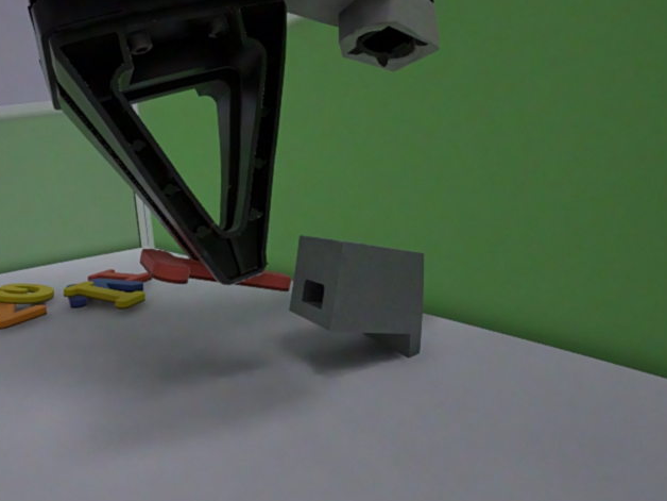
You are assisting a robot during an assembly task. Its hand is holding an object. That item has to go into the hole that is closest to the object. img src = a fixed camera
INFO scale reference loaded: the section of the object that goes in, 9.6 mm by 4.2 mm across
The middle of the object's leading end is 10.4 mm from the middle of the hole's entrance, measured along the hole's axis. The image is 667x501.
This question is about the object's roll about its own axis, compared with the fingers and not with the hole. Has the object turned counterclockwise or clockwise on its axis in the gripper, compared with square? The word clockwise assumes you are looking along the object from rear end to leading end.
Clockwise
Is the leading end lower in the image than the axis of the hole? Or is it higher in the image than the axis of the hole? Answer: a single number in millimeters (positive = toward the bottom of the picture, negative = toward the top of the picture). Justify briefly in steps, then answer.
Leading end at [289, 282], hole at [313, 293]
Gap along the axis ≈ 10.4 mm
Pushed straight in, it lands at [317, 285]
Its miss has a component of 8.7 px toward the top of the picture
Scale that way ≈ 3.23 px/mm
Offset = 8.7 / 3.23 = 2.7 mm
Answer: -2.7
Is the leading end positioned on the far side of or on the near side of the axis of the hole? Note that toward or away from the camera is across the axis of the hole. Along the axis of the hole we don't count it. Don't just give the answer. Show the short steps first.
Leading end at [289, 282], hole at [313, 293]
Gap along the axis ≈ 10.4 mm
Pushed straight in, it lands at [317, 285]
Its miss has a component of 4.2 px to the near side
Scale that way ≈ 1.63 px/mm
Offset = 4.2 / 1.63 = 2.6 mm
Answer: Near side
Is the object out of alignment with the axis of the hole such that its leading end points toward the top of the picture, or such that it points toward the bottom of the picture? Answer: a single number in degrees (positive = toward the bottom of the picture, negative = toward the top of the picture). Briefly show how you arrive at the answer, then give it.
Leading end at [289, 282]
30 mm back along its center line: [194, 268]
If it were straight, that would be at [193, 274]
The difference has a component of 5.9 px toward the top of the picture
At about 3.58 px/mm, that's 5.9 / 3.58 = 1.6 mm
Its rear end leans asin(1.6 / 30) = 3° that way, so its leading end points toward the bottom of the picture
Answer: +3
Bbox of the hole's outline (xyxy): [301, 278, 325, 309]
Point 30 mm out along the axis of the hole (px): [224, 286]
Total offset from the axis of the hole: 3.7 mm
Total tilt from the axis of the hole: 3°
